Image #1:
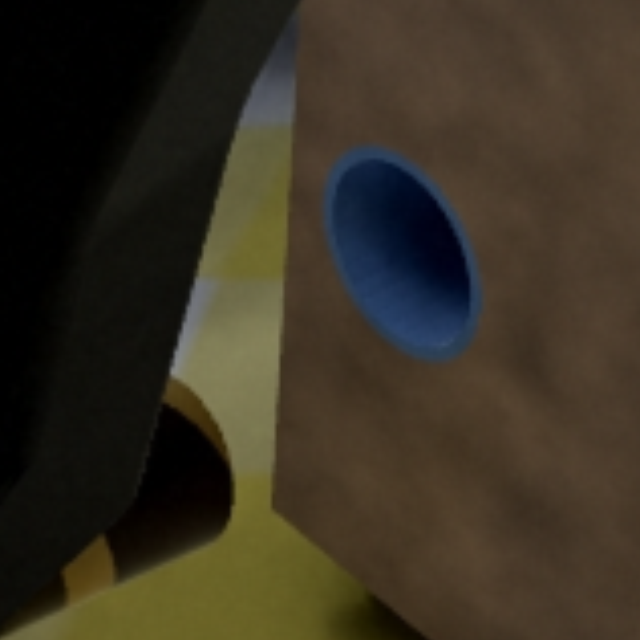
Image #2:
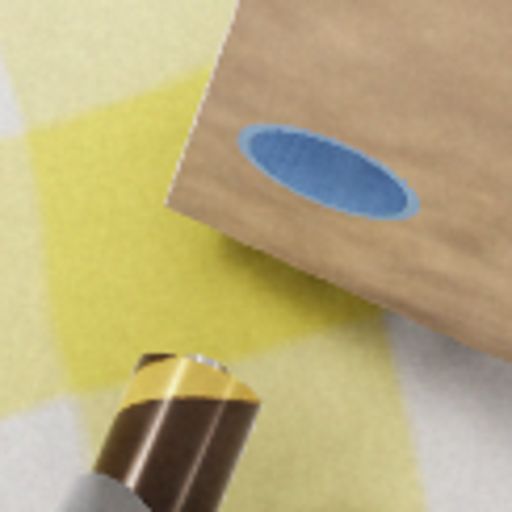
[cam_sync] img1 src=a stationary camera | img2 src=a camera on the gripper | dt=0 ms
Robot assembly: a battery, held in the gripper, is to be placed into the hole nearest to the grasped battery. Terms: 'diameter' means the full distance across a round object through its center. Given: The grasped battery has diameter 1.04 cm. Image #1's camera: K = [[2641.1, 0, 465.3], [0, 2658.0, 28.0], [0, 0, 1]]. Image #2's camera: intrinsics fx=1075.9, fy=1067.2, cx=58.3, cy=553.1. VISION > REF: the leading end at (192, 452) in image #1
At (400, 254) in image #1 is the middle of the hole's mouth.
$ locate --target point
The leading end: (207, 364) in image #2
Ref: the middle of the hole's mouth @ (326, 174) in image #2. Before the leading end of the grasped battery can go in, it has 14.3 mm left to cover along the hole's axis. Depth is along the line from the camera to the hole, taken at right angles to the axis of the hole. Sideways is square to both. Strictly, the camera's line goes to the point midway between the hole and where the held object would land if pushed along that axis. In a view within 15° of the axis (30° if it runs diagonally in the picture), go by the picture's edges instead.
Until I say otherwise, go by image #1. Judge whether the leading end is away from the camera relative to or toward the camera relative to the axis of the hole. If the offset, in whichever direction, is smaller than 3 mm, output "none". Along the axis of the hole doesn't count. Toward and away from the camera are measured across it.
Away
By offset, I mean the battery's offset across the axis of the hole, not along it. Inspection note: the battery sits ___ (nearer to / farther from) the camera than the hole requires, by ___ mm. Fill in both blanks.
Farther from, 7.0 mm
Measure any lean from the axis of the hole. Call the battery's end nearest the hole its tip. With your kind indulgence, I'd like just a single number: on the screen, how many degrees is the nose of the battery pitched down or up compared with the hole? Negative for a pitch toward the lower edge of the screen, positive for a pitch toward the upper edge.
-5°
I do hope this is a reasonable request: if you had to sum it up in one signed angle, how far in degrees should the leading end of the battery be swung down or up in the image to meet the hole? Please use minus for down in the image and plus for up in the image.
+5°
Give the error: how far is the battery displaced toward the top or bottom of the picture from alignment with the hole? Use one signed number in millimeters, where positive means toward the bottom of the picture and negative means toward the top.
+4.4 mm
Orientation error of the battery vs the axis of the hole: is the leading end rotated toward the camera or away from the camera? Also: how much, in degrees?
8° away
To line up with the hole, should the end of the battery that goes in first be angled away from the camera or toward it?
toward
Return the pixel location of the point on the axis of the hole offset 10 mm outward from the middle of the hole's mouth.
(270, 321)
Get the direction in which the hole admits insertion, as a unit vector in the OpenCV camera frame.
[0.71, -0.32, 0.62]
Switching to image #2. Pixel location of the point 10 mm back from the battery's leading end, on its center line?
(158, 480)
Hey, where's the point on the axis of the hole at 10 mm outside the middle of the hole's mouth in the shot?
(264, 306)
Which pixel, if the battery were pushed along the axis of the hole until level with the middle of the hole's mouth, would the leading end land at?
(286, 195)
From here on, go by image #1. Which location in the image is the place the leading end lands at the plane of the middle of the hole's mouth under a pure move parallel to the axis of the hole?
(376, 351)
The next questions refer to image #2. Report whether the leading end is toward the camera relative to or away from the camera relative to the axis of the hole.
Away
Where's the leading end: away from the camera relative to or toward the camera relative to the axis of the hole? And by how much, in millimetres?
8.0 mm away
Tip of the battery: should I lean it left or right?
Right.
